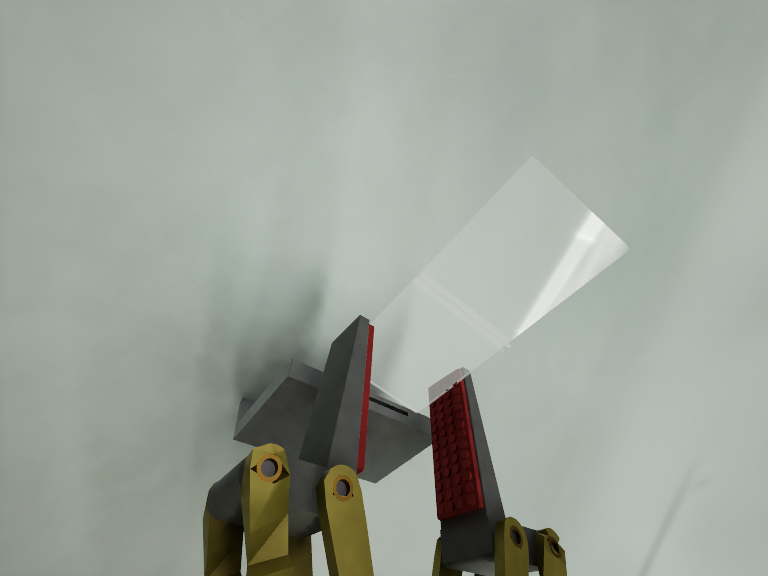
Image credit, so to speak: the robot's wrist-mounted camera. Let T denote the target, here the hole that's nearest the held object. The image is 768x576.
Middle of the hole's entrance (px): x=368, y=397
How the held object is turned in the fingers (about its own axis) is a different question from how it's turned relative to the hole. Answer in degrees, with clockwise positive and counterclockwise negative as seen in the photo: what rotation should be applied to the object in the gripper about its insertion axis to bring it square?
-11.8°
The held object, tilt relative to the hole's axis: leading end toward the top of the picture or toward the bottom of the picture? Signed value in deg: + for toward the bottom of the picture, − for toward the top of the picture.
-0.3
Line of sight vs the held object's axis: 51.7°
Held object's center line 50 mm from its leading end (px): x=452, y=320
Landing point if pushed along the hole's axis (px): x=369, y=395
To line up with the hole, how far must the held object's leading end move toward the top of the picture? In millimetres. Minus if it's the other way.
-1
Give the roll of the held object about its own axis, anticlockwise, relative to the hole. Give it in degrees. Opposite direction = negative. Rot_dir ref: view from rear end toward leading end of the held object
-11.8
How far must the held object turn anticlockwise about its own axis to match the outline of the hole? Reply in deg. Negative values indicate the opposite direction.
11.8
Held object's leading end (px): x=378, y=387
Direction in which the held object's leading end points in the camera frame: [-0.61, 0.66, 0.44]
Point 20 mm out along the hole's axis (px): x=394, y=374
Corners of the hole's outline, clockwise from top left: x=323, y=376, x=407, y=412, x=408, y=416, x=323, y=381
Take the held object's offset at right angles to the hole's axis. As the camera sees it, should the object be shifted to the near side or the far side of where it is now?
the near side
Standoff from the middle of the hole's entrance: 7 mm
